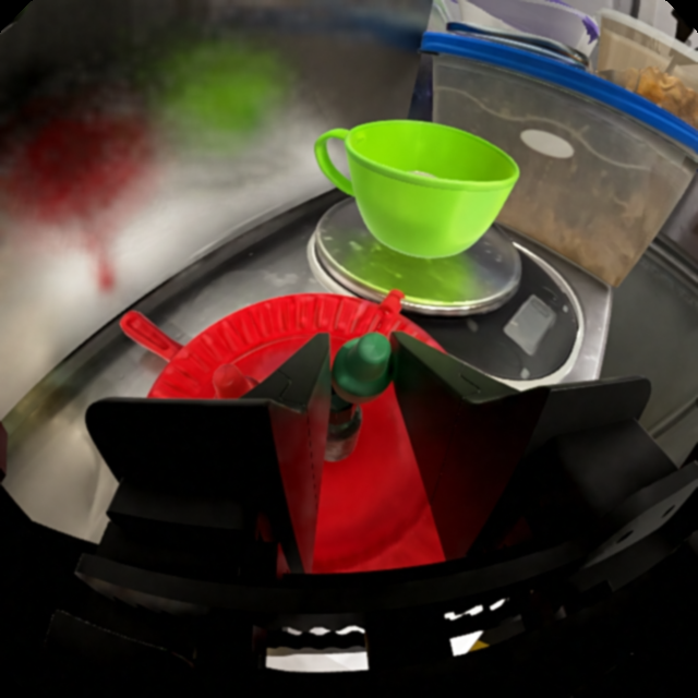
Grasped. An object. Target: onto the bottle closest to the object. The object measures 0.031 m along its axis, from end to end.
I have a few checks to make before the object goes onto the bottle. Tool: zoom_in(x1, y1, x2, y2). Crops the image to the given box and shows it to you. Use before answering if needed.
zoom_in(250, 270, 430, 450)
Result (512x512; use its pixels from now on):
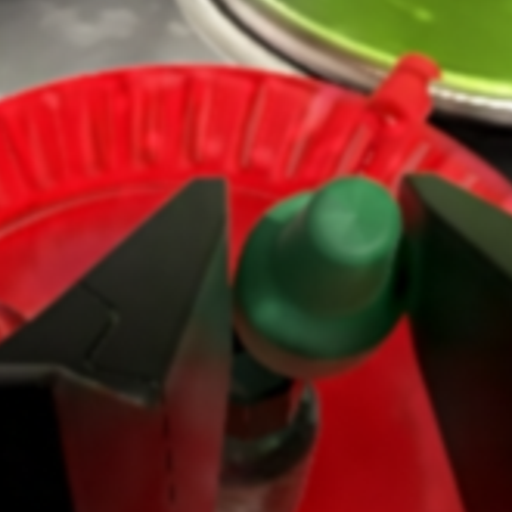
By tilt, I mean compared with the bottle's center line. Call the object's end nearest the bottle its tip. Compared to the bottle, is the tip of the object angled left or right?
Left.
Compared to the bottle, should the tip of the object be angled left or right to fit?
Right.
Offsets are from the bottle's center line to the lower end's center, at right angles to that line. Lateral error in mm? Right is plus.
8.3 mm
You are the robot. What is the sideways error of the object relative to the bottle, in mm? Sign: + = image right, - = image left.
+8.3 mm
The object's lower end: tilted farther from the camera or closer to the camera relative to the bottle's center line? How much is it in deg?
farther, 17 degrees
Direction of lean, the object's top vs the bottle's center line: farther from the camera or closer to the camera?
closer
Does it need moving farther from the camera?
No.
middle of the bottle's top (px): (245, 352)
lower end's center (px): (312, 301)
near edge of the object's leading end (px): (310, 383)
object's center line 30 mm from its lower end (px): (338, 214)
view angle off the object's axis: 16 degrees
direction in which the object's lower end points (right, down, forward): [-0.05, 0.34, 0.94]
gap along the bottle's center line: 11.1 mm
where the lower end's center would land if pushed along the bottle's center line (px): (308, 346)
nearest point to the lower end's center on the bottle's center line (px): (244, 307)
